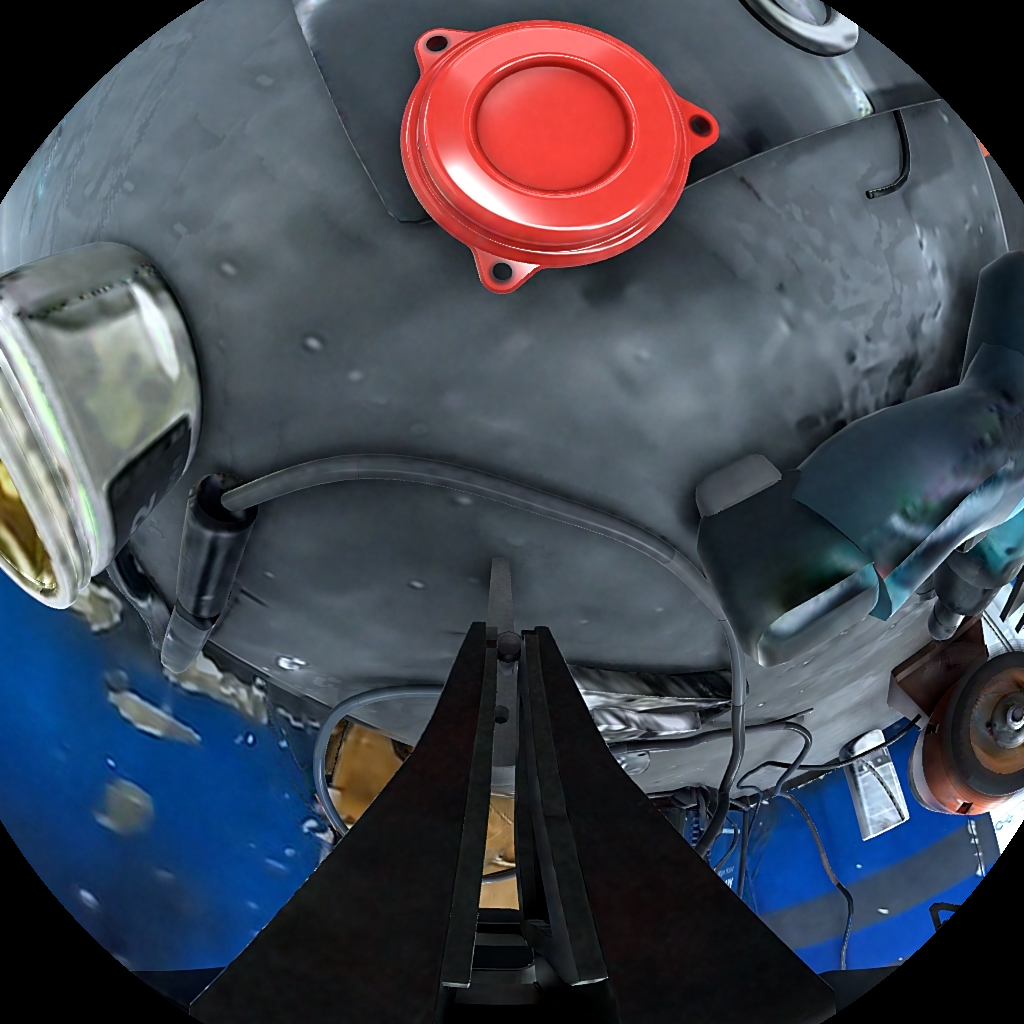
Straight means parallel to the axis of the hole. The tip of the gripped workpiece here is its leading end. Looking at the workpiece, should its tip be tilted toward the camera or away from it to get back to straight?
toward

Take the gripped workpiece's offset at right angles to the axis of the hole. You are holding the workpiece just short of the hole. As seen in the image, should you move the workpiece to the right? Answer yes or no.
No
